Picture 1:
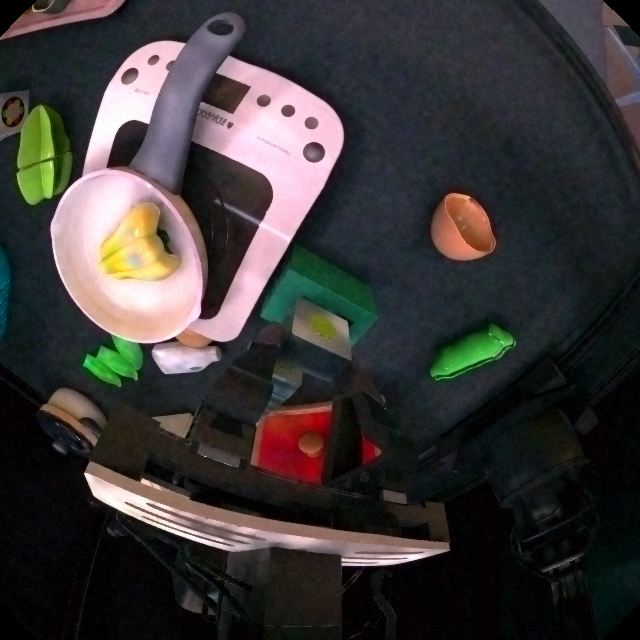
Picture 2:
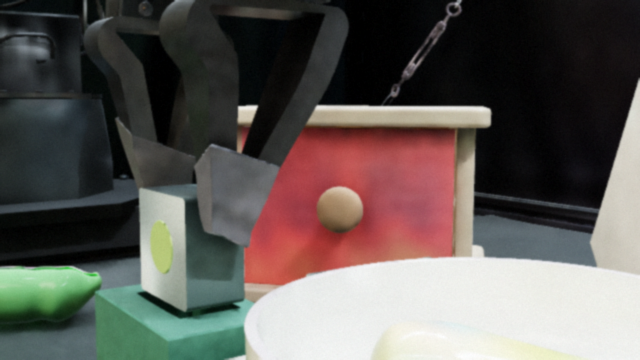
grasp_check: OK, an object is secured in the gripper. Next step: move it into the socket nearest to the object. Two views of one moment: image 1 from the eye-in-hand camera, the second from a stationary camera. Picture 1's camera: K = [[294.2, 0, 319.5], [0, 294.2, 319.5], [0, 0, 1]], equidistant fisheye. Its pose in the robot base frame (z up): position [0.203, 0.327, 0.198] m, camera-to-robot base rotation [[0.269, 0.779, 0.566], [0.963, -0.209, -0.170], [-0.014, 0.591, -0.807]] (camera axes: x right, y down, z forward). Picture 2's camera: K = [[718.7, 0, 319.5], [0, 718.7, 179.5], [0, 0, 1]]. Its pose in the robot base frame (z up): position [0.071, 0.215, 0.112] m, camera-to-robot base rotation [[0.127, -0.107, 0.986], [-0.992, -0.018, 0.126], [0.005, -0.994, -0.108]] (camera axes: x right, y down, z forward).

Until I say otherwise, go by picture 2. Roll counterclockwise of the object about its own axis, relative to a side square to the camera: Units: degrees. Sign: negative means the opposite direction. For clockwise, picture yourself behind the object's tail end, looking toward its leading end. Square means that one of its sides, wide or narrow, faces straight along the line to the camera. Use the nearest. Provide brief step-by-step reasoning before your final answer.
Across its leading end, its midline runs from (162, 300) to (218, 290)
Square to the camera, that would run from (160, 296) to (222, 294)
So it's rolled about 26° counterclockwise
Final answer: 26

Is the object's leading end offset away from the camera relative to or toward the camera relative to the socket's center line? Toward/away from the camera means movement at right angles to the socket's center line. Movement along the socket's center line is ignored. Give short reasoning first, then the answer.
Picture 2: leading end at (191, 295), socket at (186, 299)
Picture 1: leading end at (314, 320), socket at (320, 321)
Let g be the gap along the axis, d the offset away from picture 2's camera, and s the offset to the right in picture 2
s ≈ 1.7 mm
In picture 2 it looks 1.5 mm out along the axis: 0.96 g + 0.27 d = 1.5
In picture 1 it looks -3.9 mm across the axis (right is positive): 0.56 d - 0.83 s = -3.9
Solving: g = 2.8 mm, d = -4.4 mm
Final answer: Toward

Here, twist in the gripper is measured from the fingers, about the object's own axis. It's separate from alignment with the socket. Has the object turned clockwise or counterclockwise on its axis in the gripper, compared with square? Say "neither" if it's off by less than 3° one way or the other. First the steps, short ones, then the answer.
Across its leading end, its midline runs from (162, 300) to (218, 290)
Square in the fingers, that would run from (162, 300) to (218, 291)
So it's rolled about 2° counterclockwise
Final answer: neither

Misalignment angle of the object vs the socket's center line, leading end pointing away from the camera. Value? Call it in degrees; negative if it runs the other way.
0

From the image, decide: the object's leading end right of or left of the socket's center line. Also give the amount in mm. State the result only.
Right, 1.7 mm

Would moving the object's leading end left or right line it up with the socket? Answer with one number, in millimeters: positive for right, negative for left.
-1.7
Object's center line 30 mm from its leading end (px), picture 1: (313, 351)
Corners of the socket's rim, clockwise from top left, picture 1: (303, 295), (354, 322), (335, 344), (286, 320)
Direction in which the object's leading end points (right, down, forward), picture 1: [0.01, -0.59, 0.81]
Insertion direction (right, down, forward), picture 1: [0.01, -0.59, 0.81]
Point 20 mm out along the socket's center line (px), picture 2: (185, 244)
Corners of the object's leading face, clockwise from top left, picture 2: (141, 288), (195, 280), (244, 302), (186, 313)
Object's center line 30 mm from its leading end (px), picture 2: (189, 211)
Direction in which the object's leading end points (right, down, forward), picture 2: [0.00, 0.99, 0.11]
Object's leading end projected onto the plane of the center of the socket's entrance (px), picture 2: (191, 303)
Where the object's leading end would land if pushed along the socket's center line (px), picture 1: (314, 317)

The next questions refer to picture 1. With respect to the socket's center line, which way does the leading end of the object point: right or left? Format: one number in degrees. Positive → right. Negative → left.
0
